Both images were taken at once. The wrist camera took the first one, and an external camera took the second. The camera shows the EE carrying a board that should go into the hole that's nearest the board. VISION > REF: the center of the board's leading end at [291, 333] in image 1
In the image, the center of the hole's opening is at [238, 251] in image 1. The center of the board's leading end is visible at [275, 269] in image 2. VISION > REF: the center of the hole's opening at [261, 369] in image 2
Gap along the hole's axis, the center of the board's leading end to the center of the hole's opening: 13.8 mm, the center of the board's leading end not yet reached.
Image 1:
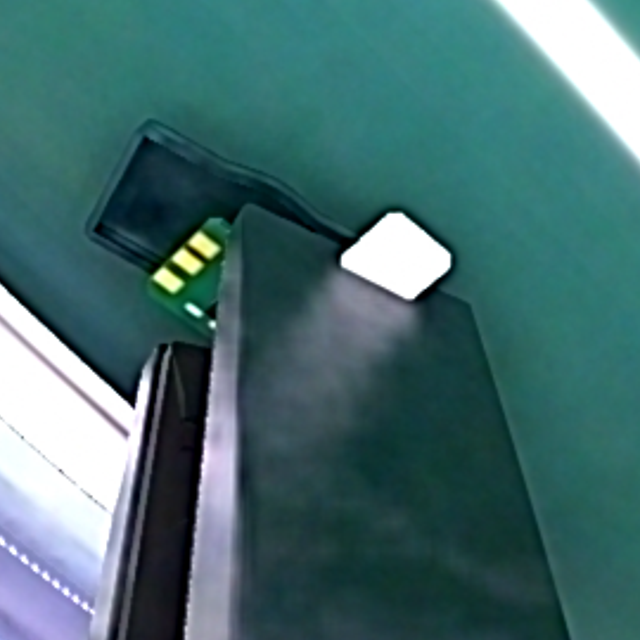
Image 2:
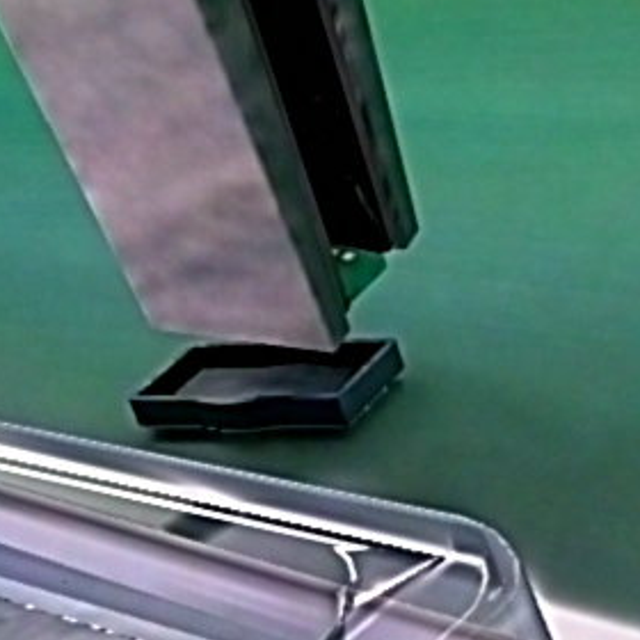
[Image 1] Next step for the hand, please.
Tilt the board's tail end 14° towards the camera, pivoting on its leading end. Move the board 7 mm left and 2 mm towards the camera. Then push it straight in.
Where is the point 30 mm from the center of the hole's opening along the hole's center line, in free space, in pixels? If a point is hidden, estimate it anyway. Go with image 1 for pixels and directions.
[203, 370]
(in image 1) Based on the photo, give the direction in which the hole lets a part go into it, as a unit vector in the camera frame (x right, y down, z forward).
[0.07, -0.22, 0.97]
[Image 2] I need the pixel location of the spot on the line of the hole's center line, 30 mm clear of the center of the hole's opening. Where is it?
[182, 149]
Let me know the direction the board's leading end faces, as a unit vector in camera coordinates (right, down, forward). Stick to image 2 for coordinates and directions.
[0.21, 0.75, 0.63]
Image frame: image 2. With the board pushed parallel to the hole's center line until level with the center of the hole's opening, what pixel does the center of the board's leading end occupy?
[310, 368]
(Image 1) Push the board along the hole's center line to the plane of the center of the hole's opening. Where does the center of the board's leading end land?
[296, 283]
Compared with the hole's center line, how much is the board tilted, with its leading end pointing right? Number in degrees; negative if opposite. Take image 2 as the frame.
4
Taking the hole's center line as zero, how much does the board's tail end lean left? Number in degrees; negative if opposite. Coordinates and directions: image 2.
4
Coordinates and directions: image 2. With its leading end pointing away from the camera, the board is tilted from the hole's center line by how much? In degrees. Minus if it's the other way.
13
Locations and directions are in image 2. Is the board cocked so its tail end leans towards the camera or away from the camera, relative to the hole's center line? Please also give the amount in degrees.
13° towards
